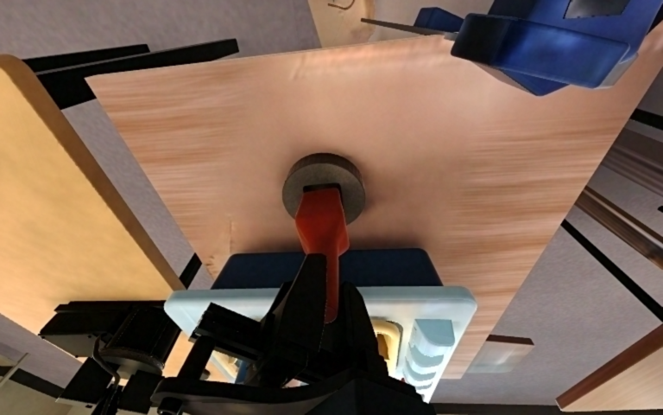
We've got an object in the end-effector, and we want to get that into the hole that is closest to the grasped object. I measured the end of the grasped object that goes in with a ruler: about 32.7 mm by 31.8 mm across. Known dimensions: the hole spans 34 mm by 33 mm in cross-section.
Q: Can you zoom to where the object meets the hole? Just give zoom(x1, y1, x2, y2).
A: zoom(250, 130, 390, 270)
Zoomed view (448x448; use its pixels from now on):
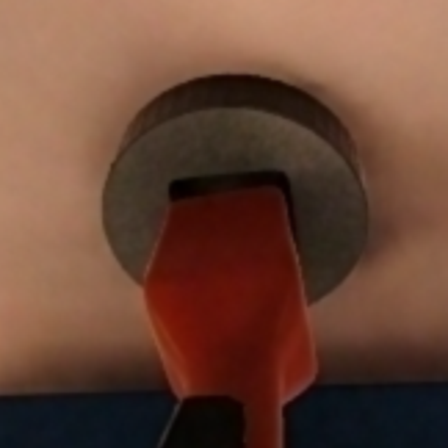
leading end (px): [232, 245]
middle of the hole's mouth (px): [234, 226]
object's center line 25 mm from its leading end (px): [232, 296]
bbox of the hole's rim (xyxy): [163, 168, 300, 277]
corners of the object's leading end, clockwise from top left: [160, 199], [282, 181], [299, 288], [185, 305]
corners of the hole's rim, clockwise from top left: [163, 178], [288, 168], [300, 269], [186, 277]
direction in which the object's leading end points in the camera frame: [-0.03, -0.48, 0.87]
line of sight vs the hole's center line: 36°
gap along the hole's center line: 8.6 mm
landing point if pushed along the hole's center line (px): [234, 226]
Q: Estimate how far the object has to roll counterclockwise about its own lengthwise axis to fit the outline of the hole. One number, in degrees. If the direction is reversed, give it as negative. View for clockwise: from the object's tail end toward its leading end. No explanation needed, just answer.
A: -2
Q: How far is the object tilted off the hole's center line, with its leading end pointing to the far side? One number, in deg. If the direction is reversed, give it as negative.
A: +9
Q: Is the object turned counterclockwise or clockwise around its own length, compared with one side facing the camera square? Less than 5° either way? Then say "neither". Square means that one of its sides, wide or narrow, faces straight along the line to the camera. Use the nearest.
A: counterclockwise
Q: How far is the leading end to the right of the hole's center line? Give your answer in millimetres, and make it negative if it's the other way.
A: 0.0
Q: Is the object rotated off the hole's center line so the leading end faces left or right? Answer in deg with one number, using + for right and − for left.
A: -3
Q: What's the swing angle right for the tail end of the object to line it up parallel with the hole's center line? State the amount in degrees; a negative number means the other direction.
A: -3
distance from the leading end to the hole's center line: 0.2 mm
